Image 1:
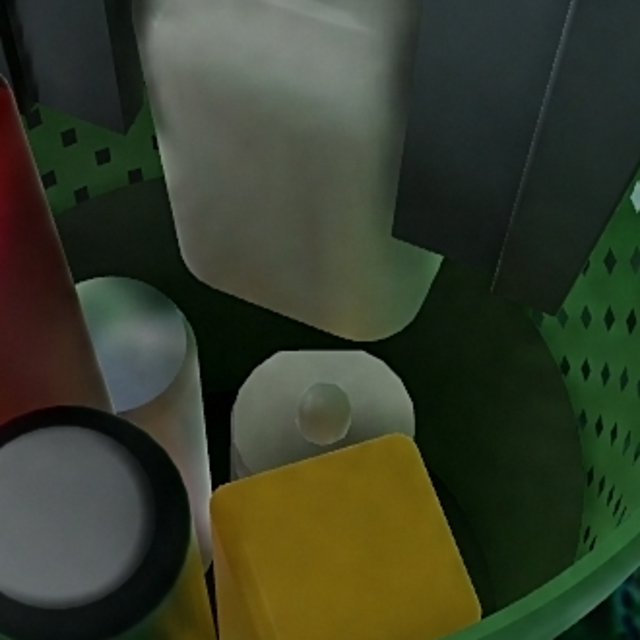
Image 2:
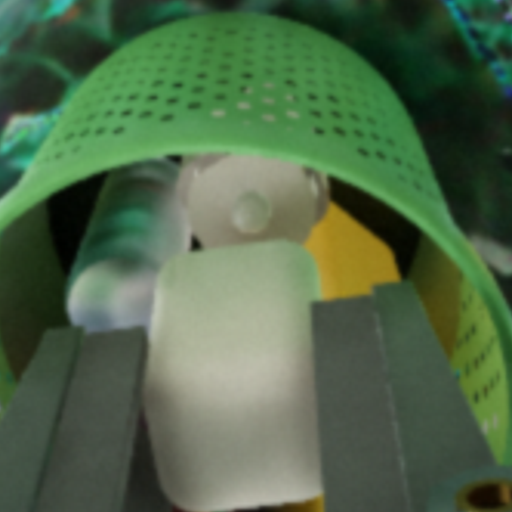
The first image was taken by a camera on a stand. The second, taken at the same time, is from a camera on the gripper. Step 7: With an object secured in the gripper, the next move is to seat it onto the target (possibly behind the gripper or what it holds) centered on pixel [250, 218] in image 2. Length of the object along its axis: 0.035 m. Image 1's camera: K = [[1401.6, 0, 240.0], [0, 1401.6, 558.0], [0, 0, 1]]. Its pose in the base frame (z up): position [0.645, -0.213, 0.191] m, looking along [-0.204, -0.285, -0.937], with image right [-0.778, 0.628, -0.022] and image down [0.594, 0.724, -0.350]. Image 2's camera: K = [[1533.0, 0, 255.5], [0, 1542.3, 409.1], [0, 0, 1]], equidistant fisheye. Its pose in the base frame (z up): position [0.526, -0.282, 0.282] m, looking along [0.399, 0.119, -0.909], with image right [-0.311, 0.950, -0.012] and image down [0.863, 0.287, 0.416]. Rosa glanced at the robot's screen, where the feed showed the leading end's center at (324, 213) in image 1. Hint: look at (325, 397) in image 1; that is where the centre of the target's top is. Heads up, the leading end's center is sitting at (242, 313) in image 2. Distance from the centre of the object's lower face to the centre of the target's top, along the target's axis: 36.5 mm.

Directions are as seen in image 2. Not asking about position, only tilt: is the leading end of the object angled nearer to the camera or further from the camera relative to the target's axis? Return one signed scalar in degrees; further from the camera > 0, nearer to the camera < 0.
-4

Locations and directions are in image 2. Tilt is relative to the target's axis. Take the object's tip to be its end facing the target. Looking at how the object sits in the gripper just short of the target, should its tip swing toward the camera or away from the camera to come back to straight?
Its tip should swing 4° away from the camera.

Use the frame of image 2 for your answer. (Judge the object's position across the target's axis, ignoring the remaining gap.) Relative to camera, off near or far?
Far

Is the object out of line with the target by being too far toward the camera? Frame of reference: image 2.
No

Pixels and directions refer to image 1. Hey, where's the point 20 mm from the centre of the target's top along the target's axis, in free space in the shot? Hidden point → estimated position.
(332, 302)

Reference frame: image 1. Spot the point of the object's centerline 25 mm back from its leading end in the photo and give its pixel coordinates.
(325, 21)

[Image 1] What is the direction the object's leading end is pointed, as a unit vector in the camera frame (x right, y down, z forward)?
[0.06, 0.28, 0.96]

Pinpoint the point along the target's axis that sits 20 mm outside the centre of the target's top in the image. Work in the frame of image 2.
(248, 260)

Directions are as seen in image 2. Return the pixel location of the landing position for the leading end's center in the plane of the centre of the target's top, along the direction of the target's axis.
(247, 229)

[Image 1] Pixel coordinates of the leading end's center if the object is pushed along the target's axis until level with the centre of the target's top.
(313, 407)

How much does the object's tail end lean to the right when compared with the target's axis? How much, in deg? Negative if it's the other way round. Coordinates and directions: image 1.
-2

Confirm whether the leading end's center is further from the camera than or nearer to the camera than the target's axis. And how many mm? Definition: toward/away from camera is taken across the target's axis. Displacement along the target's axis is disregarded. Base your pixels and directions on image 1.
nearer, 1 mm

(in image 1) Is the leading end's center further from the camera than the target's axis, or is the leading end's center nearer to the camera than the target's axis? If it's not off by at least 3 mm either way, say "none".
none
